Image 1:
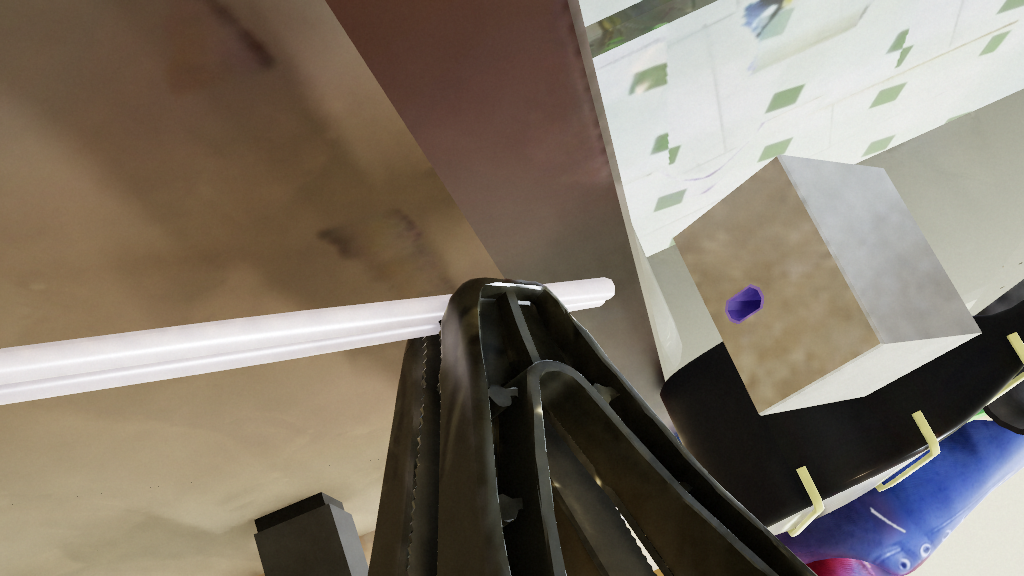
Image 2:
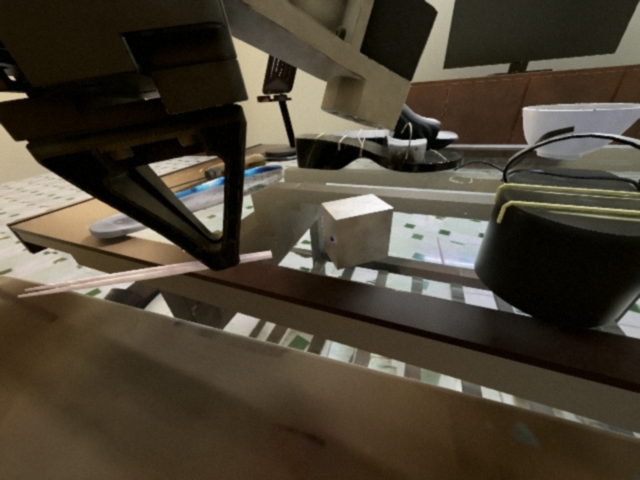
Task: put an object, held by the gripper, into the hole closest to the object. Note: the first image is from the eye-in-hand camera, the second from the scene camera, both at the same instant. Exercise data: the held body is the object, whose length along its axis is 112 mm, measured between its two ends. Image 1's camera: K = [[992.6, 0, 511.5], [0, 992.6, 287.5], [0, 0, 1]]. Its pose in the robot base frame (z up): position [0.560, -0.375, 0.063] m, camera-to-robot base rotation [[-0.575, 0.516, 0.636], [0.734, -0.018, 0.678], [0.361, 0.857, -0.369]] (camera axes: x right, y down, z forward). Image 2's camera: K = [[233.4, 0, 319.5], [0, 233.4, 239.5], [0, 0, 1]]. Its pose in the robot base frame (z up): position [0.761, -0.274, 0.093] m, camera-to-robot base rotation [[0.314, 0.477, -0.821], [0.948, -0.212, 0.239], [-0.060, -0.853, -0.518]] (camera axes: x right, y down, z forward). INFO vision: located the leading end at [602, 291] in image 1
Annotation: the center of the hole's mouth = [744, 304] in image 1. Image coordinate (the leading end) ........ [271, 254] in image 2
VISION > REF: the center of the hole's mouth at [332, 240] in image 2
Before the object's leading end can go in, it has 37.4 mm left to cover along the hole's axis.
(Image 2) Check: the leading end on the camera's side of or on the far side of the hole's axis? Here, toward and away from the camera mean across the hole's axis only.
far side
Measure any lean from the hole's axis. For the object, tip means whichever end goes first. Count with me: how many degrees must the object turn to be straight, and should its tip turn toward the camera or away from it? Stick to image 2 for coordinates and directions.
3 degrees, toward the camera.
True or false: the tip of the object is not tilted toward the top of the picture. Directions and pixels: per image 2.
True
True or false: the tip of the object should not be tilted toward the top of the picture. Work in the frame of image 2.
False
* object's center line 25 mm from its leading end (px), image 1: [474, 309]
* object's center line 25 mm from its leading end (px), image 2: [226, 261]
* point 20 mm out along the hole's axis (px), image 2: [300, 247]
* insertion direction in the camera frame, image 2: [0.95, -0.21, 0.24]
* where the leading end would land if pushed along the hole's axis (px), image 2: [331, 240]
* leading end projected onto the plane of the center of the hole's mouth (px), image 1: [751, 287]
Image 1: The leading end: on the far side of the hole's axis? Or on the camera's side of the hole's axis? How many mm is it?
1.6 mm to the camera's side
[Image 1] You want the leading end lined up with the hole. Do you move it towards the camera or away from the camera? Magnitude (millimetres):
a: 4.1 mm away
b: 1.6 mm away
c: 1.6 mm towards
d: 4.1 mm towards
b
